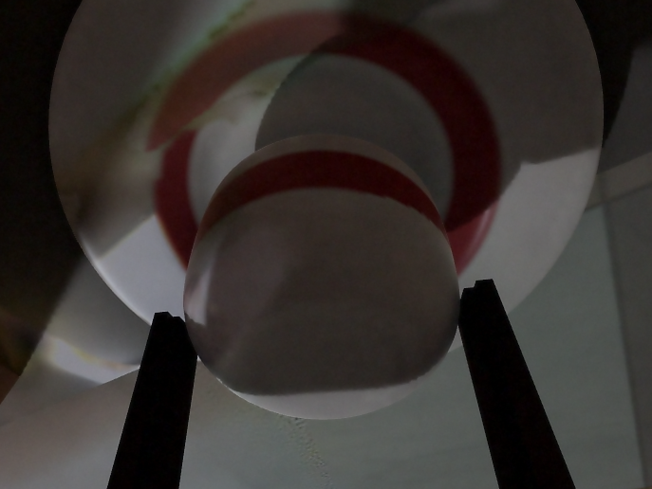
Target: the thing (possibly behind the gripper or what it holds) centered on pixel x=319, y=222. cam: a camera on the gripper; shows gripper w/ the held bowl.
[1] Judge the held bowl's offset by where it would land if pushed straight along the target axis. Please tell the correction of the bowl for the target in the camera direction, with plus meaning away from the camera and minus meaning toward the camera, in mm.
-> -7.8 mm
